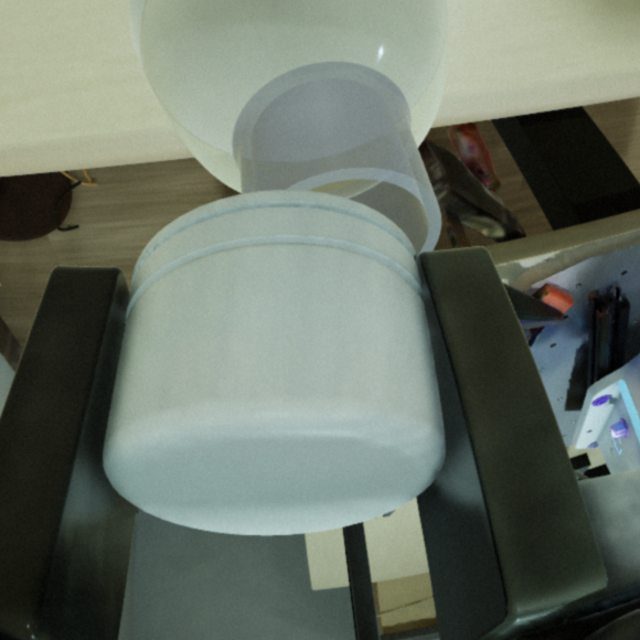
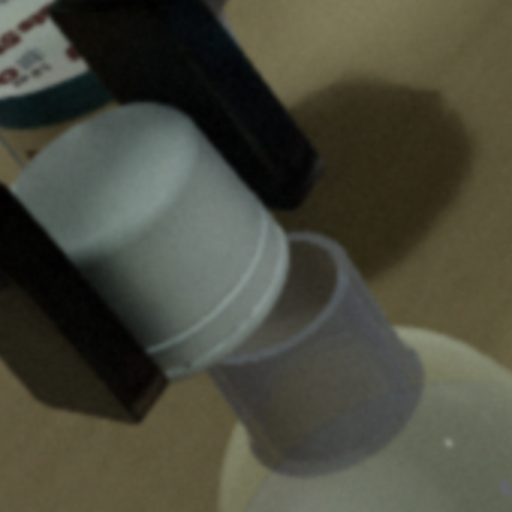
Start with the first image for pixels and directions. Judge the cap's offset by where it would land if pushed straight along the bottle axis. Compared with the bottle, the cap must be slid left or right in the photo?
Right

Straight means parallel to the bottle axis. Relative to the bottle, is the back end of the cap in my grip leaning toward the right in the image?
No

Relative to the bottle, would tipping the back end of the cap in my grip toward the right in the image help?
Yes

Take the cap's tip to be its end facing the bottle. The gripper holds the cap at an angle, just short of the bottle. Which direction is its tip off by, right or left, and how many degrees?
Right, 3 degrees

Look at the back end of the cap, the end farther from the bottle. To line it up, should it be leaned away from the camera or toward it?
Away

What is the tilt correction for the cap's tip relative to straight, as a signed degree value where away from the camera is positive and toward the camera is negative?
-3°

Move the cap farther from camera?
Yes

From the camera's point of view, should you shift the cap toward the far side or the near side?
The far side
